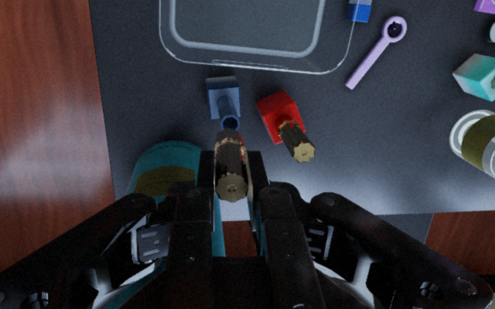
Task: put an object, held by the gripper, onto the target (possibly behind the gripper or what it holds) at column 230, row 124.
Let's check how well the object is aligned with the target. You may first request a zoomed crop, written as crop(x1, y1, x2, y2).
crop(180, 90, 280, 190)
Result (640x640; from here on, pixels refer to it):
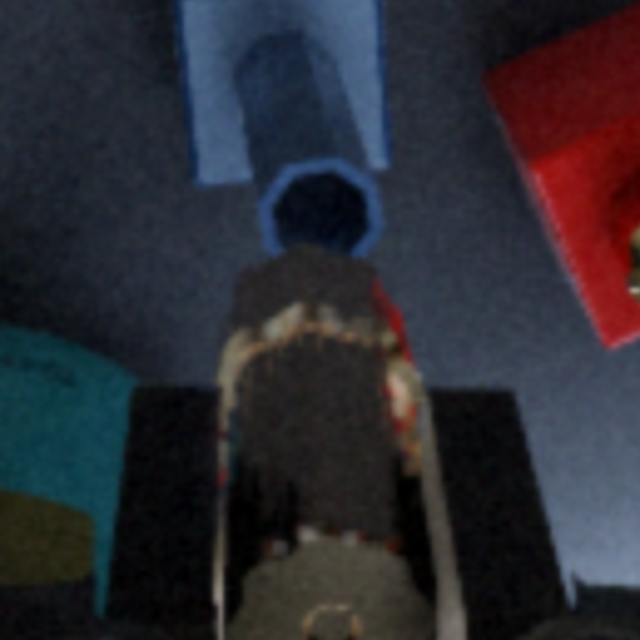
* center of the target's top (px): (320, 217)
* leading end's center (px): (310, 328)
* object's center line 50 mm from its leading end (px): (330, 606)
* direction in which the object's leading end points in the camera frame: [-0.08, -0.43, 0.90]
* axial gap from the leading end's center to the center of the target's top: 28.9 mm
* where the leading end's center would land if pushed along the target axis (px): (286, 221)
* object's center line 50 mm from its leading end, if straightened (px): (368, 596)
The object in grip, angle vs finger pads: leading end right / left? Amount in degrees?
left, 0.4°
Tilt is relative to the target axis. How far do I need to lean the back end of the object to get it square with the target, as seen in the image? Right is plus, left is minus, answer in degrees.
3.2°
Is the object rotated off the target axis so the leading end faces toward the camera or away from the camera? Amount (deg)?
toward, 0.2°
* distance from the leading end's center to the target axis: 3.5 mm
